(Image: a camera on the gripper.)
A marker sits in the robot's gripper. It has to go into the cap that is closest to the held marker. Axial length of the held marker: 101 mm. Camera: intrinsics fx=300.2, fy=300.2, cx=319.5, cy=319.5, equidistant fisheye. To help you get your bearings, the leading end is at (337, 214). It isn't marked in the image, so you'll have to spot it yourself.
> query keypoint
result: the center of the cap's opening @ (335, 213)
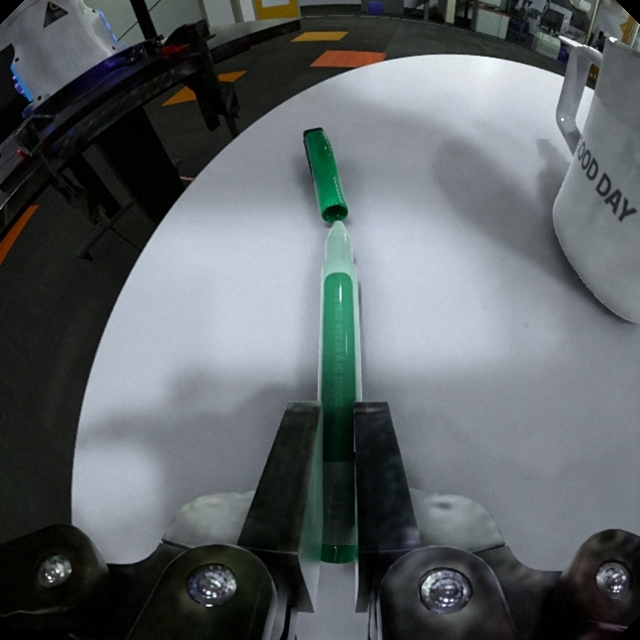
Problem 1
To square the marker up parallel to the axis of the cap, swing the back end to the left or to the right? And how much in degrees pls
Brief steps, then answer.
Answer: Leading end at (337, 214)
50 mm back along its center line: (339, 347)
If it were straight, that would be at (373, 351)
The difference has a component of 30.3 px to the left
At about 3.85 px/mm, that's 30.3 / 3.85 = 7.9 mm
Its back end leans asin(7.9 / 50) = 9° that way, so its leading end points to the right
=> right, 9°

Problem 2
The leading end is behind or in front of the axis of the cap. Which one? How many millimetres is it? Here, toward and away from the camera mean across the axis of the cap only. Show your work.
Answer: Leading end at (337, 214), cap at (335, 213)
Gap along the axis ≈ 3.1 mm
Pushed straight in, it lands at (336, 208)
Its miss has a component of 5.3 px toward the viewer
Scale that way ≈ 1.88 px/mm
Offset = 5.3 / 1.88 = 2.8 mm
=> in front, 2.8 mm

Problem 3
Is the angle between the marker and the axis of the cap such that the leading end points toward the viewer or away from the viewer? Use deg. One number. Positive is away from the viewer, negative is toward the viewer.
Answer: 8

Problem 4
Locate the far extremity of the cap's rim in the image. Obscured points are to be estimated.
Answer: (337, 221)

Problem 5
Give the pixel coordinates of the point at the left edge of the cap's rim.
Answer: (322, 217)

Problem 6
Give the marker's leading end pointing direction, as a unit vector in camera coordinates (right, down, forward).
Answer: [0.02, -0.87, 0.49]

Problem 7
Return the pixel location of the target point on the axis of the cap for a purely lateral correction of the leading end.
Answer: (336, 219)

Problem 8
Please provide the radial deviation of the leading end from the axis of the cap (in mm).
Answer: 3.0 mm
